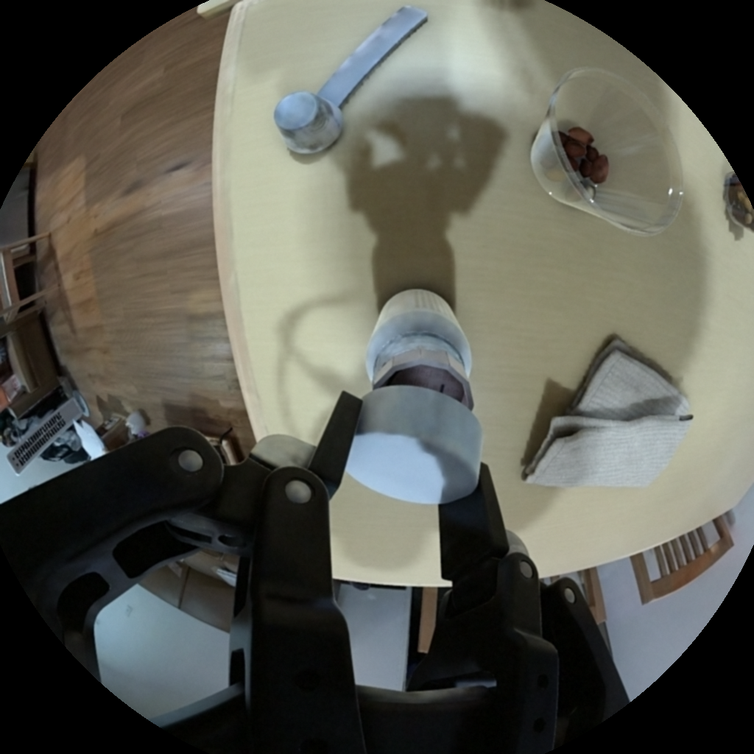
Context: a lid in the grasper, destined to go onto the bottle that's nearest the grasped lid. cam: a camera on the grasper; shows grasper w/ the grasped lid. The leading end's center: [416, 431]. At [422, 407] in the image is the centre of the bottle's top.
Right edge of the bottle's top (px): [474, 405]
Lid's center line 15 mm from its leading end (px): [405, 470]
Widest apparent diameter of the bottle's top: 105 px
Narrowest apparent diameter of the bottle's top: 87 px
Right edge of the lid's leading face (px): [482, 441]
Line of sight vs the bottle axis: 34.0 deg
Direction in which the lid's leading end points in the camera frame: [0.30, -0.68, 0.67]
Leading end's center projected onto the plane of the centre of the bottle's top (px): [416, 412]

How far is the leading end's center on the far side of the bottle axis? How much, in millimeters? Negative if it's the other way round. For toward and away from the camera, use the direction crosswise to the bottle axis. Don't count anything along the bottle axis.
2

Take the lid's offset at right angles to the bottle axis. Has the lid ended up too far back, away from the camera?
Yes

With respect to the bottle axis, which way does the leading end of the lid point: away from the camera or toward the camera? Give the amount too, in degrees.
Toward, 16.0 deg

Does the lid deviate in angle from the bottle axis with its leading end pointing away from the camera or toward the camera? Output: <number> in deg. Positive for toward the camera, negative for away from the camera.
16.0

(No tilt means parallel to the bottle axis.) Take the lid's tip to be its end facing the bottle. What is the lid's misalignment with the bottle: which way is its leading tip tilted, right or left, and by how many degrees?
Right, 12.8 degrees
